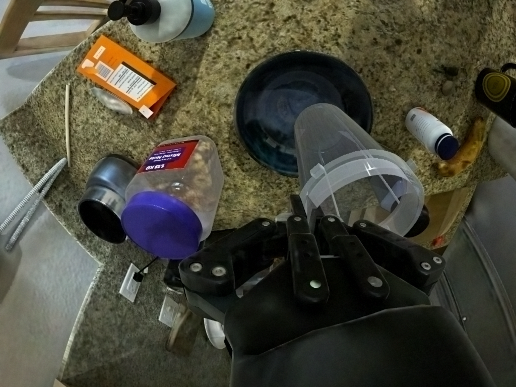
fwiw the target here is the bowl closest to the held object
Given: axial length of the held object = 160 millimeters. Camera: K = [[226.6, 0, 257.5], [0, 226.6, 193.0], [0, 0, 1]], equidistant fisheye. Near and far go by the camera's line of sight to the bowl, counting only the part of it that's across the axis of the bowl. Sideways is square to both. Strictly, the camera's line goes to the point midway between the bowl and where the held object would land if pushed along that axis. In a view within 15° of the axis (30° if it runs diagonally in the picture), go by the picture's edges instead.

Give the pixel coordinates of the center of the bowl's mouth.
(306, 121)
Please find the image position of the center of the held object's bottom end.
(321, 128)
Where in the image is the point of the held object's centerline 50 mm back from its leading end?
(331, 147)
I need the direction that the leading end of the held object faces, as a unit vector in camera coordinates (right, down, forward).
[0.00, -0.66, 0.75]
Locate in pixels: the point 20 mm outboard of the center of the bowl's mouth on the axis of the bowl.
(308, 127)
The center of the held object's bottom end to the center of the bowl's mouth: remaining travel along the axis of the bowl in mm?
Hard to tell at this size: about 0 to 16 mm. A closer look would settle it.
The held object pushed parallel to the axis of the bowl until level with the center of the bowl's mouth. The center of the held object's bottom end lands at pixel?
(320, 127)
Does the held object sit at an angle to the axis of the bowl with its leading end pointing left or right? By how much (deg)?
Left, 2 degrees
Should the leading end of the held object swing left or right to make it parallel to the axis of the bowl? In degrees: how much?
Right, 2 degrees
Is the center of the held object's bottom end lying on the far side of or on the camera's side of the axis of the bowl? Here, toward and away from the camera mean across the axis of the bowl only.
Far side
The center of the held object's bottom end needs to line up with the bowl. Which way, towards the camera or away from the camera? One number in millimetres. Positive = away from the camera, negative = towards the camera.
-16
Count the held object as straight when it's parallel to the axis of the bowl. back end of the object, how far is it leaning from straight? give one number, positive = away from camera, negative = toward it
+2°
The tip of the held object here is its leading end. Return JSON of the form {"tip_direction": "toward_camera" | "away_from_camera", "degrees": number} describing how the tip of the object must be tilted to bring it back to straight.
{"tip_direction": "away_from_camera", "degrees": 2}
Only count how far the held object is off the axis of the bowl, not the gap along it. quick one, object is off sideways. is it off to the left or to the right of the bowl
to the right
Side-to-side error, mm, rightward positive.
14 mm
